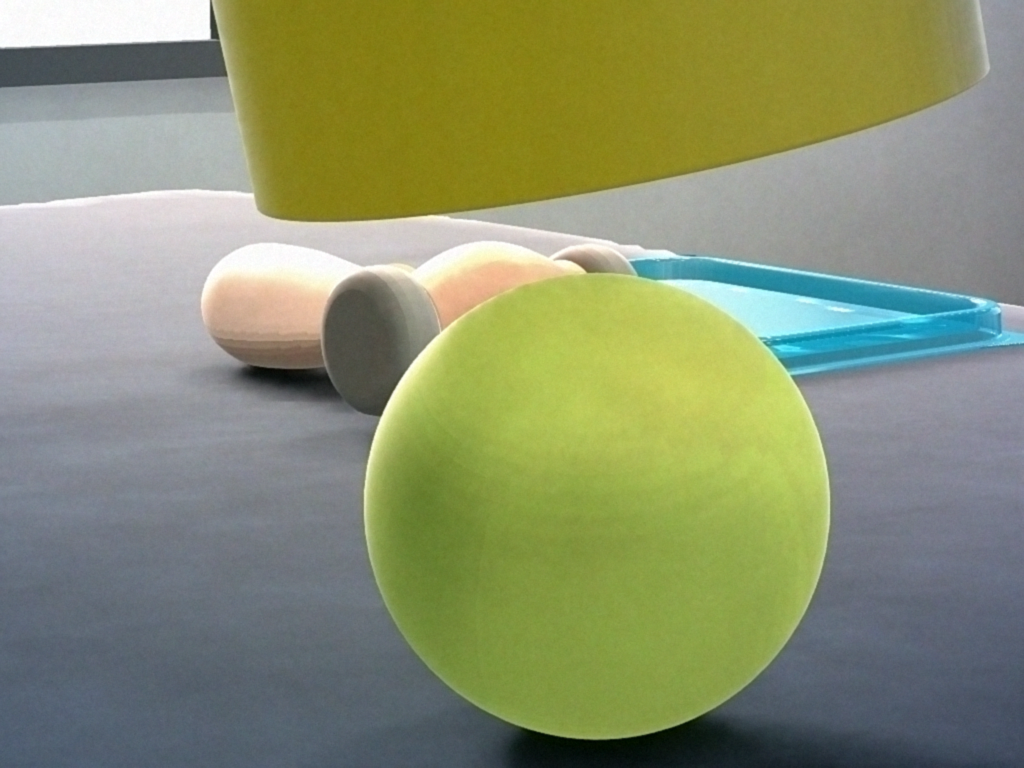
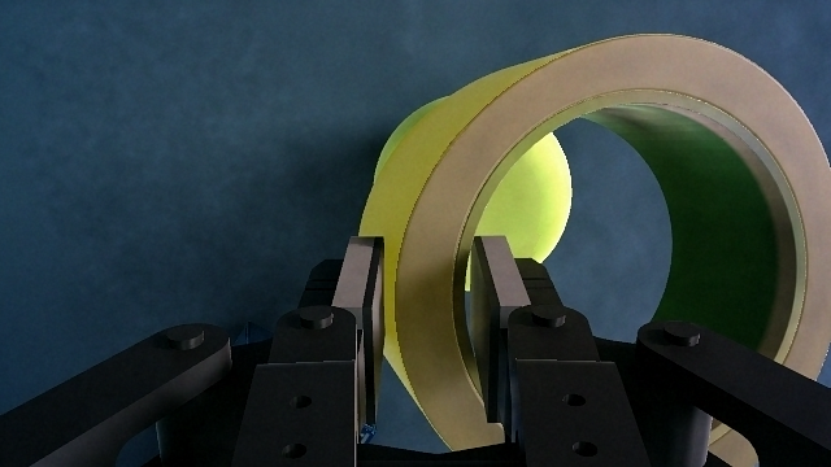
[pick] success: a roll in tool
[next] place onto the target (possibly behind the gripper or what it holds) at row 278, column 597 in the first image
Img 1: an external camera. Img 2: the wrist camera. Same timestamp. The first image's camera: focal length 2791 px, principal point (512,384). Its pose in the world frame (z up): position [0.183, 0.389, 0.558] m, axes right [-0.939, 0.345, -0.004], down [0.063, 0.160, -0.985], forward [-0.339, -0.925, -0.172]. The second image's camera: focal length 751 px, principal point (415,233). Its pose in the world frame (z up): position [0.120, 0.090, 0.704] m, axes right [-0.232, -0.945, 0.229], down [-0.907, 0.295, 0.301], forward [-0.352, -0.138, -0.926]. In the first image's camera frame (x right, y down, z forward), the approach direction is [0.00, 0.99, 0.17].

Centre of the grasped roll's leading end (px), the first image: (619,138)
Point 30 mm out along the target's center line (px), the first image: (597,59)
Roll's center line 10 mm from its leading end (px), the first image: (605,67)
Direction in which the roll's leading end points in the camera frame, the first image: [0.19, 0.96, 0.19]
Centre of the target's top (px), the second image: (504,220)
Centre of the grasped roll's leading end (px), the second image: (546,252)
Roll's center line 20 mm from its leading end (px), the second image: (578,263)
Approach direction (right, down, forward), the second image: [-0.23, -0.30, 0.93]
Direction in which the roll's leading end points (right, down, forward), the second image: [-0.22, -0.11, 0.97]
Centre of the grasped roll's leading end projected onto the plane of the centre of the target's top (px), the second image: (522,231)
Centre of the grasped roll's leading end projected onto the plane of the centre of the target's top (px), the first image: (618,272)
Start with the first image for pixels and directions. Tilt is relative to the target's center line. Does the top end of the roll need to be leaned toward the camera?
No
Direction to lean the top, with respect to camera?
Away from the camera.
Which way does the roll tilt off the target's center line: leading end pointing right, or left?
Right
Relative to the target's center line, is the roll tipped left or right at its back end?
Left
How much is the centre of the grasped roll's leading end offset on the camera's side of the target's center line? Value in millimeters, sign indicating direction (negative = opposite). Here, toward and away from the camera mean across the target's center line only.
-6
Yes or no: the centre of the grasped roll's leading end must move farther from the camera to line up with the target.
No
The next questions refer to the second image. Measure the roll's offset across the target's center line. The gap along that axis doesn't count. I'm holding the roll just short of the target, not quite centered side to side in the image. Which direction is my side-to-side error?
Rightward.
